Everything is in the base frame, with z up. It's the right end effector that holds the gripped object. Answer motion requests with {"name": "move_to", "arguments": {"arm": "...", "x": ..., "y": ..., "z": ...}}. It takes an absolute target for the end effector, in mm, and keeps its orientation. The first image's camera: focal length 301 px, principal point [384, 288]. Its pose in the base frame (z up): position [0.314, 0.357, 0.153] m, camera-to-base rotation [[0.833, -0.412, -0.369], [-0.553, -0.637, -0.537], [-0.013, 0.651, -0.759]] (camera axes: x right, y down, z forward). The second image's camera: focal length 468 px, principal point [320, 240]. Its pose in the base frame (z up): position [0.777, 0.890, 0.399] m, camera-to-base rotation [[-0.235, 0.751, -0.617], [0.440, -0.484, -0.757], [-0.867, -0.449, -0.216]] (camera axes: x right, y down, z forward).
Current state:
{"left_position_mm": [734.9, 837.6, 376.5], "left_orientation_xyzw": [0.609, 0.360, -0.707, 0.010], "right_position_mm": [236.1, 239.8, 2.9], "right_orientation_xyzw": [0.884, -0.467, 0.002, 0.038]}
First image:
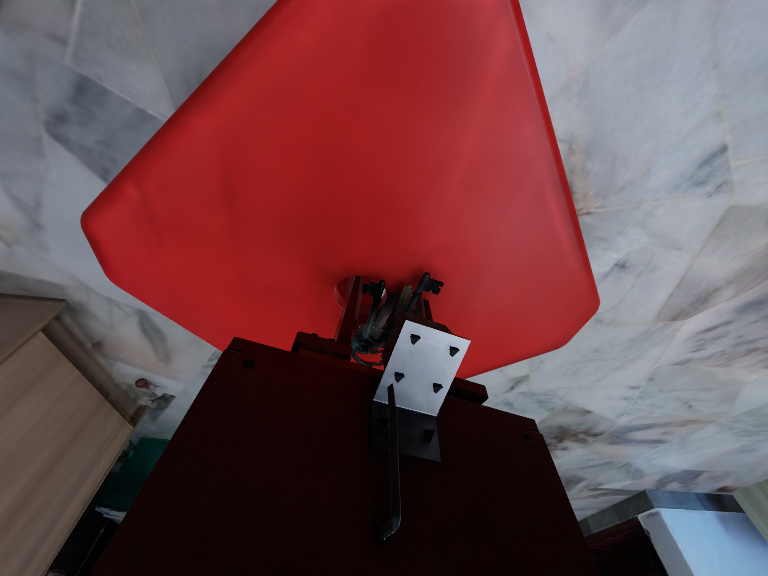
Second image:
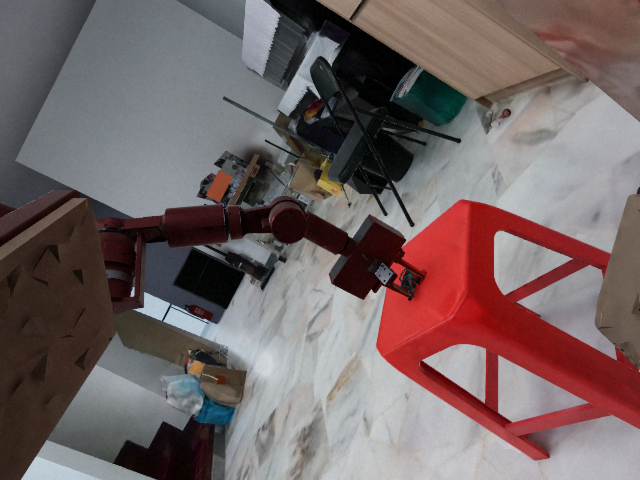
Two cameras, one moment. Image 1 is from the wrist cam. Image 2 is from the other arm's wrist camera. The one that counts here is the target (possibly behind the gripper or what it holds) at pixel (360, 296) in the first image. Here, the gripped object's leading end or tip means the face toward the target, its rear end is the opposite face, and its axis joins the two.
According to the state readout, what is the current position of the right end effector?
[236.1, 239.8, 2.9]
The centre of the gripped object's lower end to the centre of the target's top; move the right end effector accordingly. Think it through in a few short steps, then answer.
Now at [236.1, 239.8, 2.9]
Move by [-4.2, 20.8, -6.1]
x: 236.1 - 4.2 = 231.9
y: 239.8 + 20.8 = 260.6
z: 2.9 - 6.1 = -3.2
Final answer: {"name": "move_to", "arguments": {"arm": "right", "x": 231.9, "y": 260.6, "z": -3.2}}
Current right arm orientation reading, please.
[0.884, -0.467, 0.002, 0.038]
